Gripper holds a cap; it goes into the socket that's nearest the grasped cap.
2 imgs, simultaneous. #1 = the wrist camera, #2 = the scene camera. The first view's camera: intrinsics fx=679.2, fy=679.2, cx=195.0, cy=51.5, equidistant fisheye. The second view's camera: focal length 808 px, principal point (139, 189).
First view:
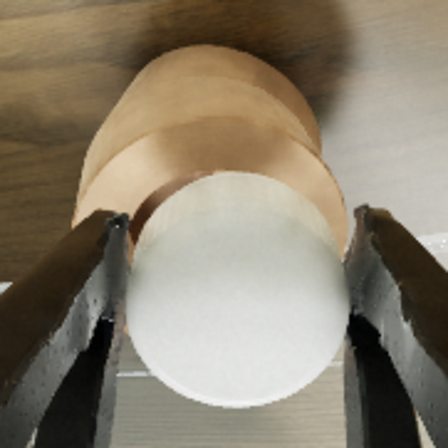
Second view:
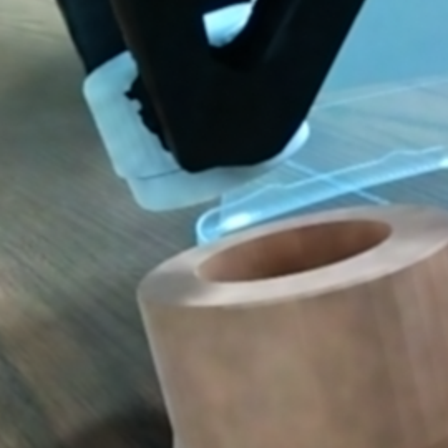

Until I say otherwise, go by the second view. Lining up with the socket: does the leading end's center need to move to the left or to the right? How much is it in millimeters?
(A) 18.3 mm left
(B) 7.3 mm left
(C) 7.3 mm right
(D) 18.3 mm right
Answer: C
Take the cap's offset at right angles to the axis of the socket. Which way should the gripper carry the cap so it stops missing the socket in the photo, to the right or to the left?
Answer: It should carry it to the right.
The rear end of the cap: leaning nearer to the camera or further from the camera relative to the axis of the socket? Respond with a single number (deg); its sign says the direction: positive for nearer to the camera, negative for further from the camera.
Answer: 10
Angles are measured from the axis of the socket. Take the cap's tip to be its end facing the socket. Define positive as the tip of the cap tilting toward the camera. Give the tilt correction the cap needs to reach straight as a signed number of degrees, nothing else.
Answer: 10
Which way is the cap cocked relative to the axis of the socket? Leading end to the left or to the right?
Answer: Right
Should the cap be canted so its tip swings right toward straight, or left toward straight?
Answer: Left
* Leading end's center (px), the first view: (236, 260)
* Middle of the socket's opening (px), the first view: (212, 248)
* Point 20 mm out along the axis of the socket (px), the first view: (224, 313)
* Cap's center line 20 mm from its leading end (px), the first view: (238, 313)
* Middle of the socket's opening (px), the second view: (291, 249)
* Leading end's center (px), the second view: (222, 165)
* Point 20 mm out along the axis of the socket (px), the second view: (261, 126)
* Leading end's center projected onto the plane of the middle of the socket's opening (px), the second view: (245, 259)
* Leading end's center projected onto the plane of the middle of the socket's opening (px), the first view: (225, 214)
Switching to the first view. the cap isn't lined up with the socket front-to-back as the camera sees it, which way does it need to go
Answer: back, away from the camera
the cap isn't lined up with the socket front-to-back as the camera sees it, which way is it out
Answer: forward, toward the camera
